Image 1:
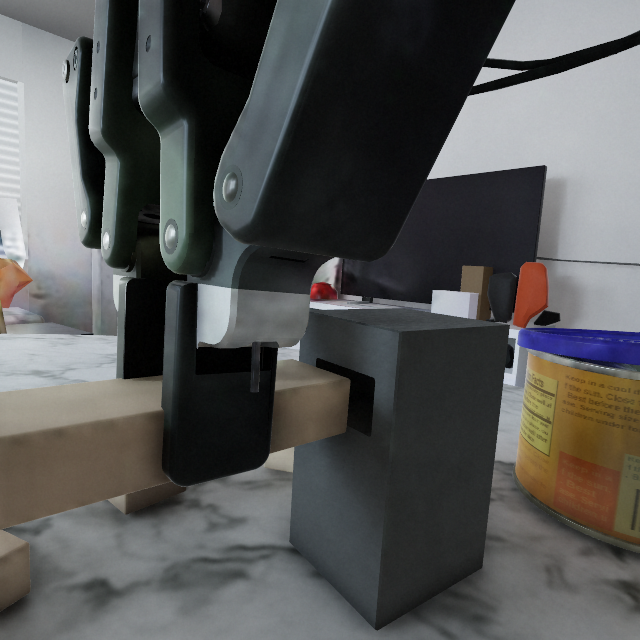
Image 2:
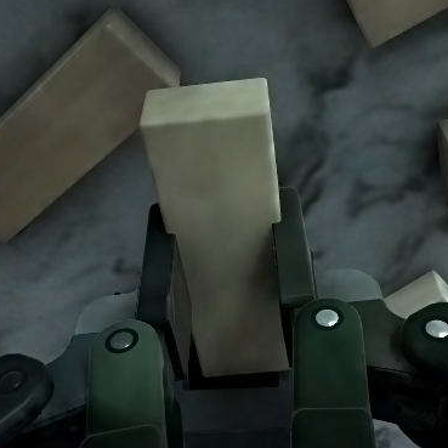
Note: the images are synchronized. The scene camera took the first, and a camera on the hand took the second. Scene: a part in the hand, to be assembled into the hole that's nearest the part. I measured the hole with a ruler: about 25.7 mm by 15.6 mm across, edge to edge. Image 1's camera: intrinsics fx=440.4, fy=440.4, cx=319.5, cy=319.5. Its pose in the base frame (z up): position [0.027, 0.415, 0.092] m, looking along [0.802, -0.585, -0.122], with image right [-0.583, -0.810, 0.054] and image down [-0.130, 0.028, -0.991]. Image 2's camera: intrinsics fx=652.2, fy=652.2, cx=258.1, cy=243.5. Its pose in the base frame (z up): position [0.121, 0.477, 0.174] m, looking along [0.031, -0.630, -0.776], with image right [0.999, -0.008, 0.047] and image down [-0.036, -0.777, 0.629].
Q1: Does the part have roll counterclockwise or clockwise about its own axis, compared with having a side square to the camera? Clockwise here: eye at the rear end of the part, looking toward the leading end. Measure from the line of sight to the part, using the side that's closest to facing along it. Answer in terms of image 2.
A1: clockwise
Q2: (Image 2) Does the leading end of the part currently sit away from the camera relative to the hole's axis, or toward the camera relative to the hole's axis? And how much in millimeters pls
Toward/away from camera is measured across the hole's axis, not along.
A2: 0 mm
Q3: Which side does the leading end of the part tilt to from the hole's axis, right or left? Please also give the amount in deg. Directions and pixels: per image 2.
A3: 6 degrees right
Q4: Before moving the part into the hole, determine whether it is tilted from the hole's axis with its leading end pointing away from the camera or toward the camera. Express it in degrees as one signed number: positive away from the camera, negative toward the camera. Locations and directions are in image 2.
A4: 1
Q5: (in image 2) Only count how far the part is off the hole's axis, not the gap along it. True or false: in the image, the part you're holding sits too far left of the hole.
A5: False
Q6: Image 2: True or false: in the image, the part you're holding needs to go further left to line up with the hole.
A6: True
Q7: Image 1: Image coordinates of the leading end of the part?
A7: (318, 393)
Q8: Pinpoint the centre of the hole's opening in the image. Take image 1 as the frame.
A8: (341, 394)
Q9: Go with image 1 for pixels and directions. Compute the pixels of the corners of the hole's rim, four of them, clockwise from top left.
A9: (316, 357), (375, 378), (371, 437), (313, 407)
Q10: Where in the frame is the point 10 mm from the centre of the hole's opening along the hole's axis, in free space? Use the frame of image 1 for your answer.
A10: (311, 399)
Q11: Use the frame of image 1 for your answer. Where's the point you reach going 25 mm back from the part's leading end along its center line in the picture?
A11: (240, 407)
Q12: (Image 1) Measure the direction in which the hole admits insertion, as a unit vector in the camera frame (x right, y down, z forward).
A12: [0.81, -0.03, 0.59]
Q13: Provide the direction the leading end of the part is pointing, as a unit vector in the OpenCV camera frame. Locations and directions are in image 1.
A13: [0.75, -0.03, 0.66]
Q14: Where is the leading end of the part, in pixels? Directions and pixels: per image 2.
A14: (249, 353)
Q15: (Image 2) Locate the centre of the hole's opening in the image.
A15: (230, 365)
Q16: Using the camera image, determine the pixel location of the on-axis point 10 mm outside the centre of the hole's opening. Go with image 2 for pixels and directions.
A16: (229, 340)
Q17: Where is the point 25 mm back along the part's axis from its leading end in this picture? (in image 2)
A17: (237, 286)
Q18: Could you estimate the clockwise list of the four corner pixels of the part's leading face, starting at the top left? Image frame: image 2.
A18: (205, 337), (293, 328), (297, 370), (203, 379)
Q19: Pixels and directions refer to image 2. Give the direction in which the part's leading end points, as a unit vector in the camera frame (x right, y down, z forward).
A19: [0.11, 0.76, 0.64]
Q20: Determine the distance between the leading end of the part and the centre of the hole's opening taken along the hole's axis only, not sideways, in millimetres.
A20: 4
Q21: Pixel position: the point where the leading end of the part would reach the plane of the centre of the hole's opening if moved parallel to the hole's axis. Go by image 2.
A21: (250, 363)
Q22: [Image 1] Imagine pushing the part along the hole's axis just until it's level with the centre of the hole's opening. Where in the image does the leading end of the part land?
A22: (330, 391)
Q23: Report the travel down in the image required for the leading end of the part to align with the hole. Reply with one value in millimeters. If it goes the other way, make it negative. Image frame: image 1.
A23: 1
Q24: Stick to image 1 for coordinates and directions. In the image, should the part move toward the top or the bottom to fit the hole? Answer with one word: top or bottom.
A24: bottom
